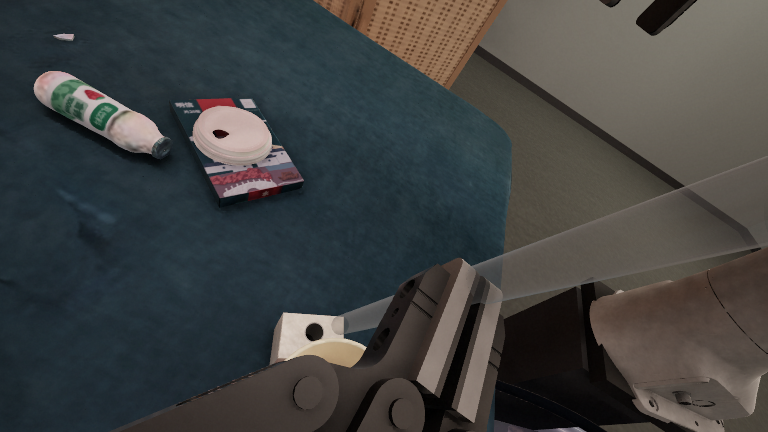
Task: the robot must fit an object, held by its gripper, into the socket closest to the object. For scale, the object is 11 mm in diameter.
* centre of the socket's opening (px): (314, 332)
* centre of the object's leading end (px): (340, 325)
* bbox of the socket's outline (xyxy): [305, 323, 323, 341]
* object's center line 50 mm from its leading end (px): (373, 315)
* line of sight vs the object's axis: 19 deg
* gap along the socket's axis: 71 mm
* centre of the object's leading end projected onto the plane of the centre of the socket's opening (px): (311, 352)
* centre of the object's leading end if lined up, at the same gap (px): (342, 300)
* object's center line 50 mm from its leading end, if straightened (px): (371, 294)
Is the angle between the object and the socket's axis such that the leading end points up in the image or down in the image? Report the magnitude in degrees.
up, 11 deg
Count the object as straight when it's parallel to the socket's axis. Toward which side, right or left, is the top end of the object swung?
right
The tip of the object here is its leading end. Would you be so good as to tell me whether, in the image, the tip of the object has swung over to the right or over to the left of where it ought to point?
It has swung 2° over to the left.
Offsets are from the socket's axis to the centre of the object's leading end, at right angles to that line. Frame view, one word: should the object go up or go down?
up
